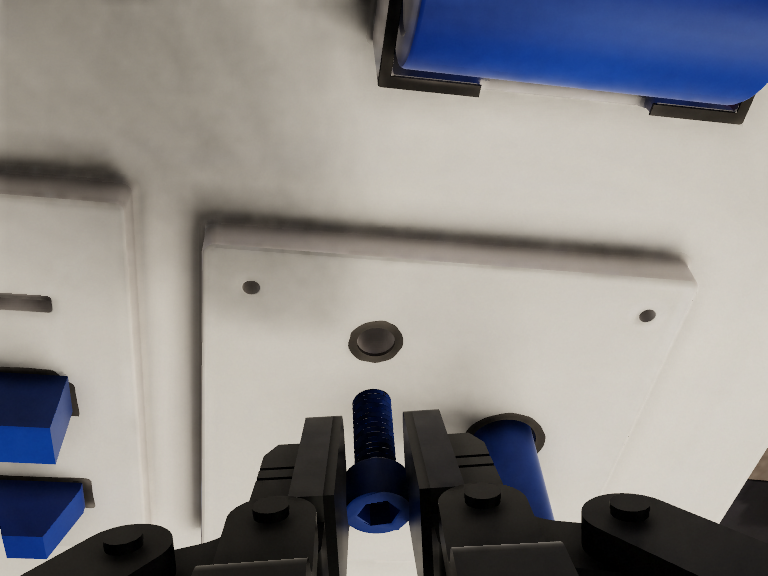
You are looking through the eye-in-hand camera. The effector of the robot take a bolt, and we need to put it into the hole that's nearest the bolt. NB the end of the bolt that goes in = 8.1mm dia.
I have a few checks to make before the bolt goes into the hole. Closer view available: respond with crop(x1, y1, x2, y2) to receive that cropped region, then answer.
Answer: crop(250, 326, 500, 576)
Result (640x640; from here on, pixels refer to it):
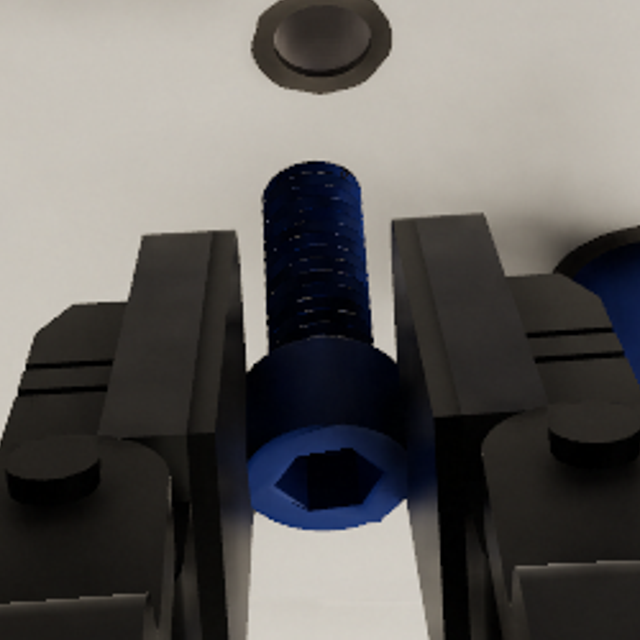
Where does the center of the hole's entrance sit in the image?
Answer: [322, 41]
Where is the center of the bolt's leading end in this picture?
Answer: [311, 192]
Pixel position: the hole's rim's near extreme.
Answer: [320, 4]
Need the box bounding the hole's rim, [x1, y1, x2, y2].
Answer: [273, 4, 371, 77]
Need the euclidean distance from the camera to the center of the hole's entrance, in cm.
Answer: 19.0 cm
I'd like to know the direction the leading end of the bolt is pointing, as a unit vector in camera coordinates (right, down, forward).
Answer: [-0.06, -0.62, 0.78]
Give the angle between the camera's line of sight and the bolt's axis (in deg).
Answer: 46 deg
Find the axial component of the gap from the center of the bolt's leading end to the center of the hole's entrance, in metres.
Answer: 0.020 m
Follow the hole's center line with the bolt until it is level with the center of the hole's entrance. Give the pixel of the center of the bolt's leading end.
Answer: [301, 29]
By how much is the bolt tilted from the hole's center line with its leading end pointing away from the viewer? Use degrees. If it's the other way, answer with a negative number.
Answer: 0
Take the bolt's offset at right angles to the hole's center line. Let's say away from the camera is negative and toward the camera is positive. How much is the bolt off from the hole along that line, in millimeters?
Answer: +2 mm
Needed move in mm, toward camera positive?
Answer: -2 mm
